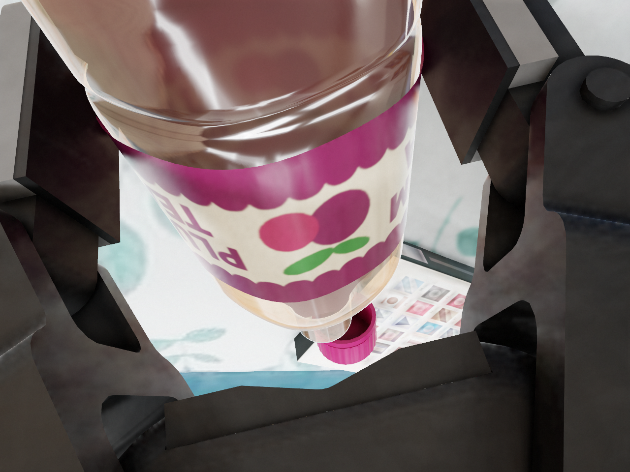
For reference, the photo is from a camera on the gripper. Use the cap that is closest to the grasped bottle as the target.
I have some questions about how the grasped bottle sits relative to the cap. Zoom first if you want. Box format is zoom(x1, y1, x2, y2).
zoom(170, 110, 470, 410)
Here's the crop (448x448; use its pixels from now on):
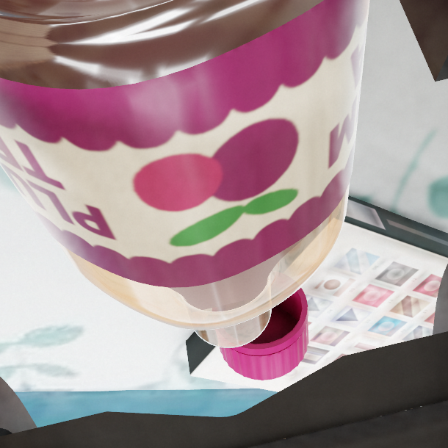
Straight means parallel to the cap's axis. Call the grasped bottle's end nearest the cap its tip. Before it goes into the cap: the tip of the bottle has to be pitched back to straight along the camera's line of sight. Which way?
Toward the lens
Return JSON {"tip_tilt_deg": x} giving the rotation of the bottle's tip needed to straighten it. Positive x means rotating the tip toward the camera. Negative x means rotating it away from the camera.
{"tip_tilt_deg": 12.0}
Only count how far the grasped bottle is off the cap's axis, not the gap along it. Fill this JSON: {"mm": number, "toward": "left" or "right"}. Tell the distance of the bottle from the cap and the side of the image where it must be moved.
{"mm": 9, "toward": "right"}
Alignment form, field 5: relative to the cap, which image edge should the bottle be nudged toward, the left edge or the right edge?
Right edge
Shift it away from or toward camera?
Away
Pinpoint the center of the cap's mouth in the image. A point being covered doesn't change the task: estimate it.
[259, 307]
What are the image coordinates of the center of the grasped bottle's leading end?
[229, 307]
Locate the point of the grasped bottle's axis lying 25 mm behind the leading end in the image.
[220, 268]
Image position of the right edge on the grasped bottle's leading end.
[271, 299]
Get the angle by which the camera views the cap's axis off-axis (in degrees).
36.2
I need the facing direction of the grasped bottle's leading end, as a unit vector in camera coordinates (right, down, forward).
[0.12, 0.58, 0.81]
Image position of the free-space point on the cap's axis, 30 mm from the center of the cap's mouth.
[248, 244]
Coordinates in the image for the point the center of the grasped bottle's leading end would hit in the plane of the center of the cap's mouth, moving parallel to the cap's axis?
[233, 325]
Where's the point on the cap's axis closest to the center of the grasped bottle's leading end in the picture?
[256, 289]
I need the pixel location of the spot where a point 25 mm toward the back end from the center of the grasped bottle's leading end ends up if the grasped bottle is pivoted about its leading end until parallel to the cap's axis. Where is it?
[217, 253]
